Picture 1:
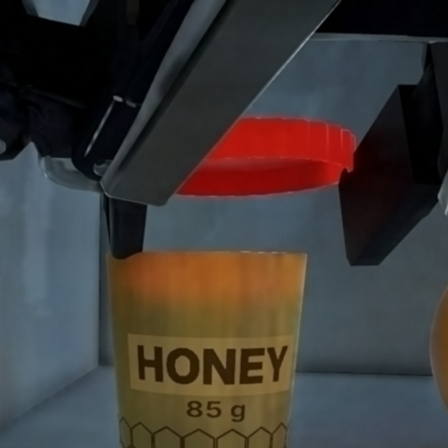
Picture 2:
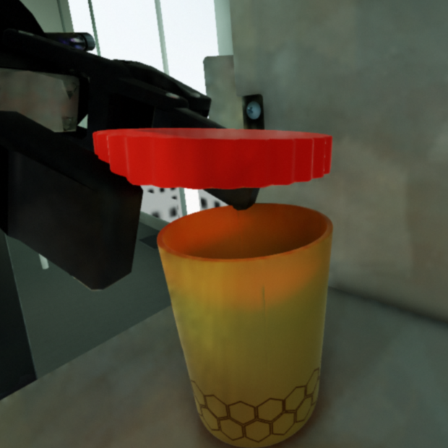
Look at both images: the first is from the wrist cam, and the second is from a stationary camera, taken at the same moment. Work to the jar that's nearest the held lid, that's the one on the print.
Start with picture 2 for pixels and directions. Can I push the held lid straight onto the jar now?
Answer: No. Tilt the held lid's tail end 4° left, pivoting on its bottom. Shift the held lid 5.1 mm right and 5.4 mm away from the camera. Then guide it straight on.
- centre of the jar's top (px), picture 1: (205, 253)
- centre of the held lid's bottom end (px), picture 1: (239, 179)
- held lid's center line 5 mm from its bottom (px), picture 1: (238, 157)
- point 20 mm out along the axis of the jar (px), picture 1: (206, 164)
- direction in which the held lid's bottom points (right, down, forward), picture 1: [0.01, 1.00, -0.02]
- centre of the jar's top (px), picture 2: (246, 224)
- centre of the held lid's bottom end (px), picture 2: (221, 165)
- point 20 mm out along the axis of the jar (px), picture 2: (241, 148)
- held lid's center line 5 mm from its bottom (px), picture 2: (221, 144)
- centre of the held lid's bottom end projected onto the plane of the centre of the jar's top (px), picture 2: (227, 232)
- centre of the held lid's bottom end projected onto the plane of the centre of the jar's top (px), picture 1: (238, 253)

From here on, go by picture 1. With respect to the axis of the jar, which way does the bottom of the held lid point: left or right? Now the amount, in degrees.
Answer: right, 1°

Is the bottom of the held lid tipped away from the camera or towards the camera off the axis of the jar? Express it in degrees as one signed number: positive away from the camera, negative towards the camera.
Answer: -4

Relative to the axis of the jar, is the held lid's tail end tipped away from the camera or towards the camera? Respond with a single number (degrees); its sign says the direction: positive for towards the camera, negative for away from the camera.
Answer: -4
